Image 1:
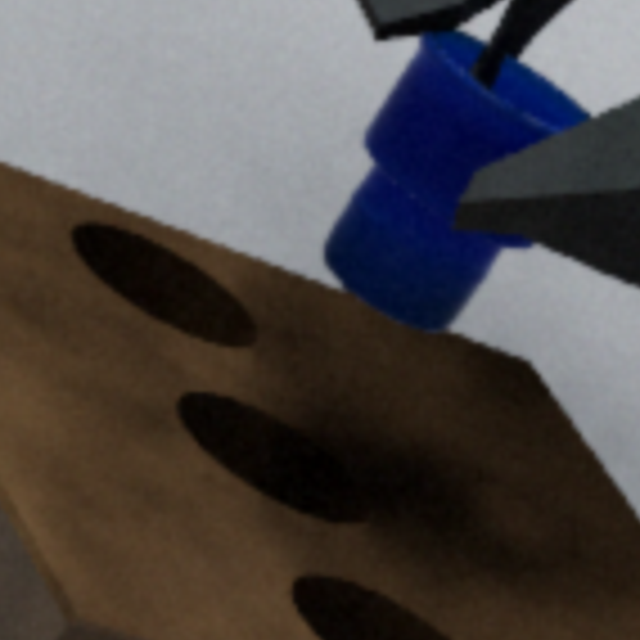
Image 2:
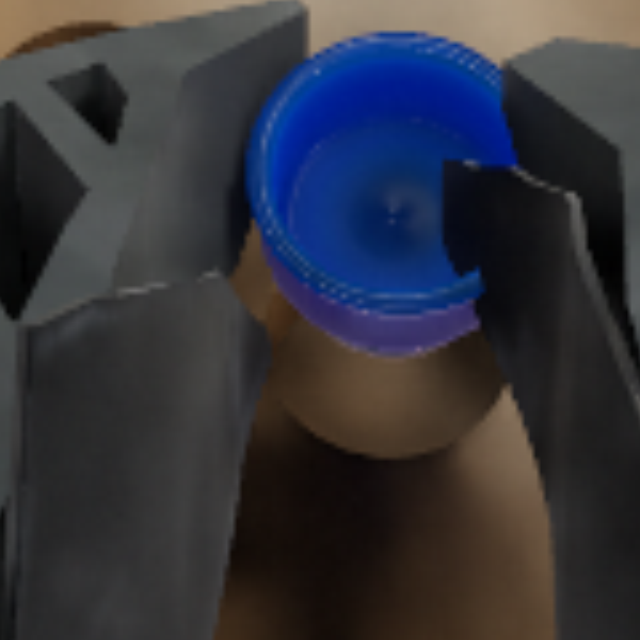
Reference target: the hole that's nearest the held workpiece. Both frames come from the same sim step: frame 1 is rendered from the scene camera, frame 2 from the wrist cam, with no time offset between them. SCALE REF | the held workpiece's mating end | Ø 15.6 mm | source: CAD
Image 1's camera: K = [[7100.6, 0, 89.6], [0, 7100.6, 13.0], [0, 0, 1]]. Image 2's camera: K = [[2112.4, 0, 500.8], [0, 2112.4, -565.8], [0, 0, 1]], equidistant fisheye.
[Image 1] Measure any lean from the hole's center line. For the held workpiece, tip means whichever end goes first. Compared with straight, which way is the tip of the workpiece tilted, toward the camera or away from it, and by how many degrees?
Toward the camera, 3°

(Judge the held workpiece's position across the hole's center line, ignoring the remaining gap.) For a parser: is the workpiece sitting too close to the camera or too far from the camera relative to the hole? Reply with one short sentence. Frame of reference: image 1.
It is too far from the camera.

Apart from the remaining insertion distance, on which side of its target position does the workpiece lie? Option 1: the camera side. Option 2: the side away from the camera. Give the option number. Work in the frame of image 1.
2

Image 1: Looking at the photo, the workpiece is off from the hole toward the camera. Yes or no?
No
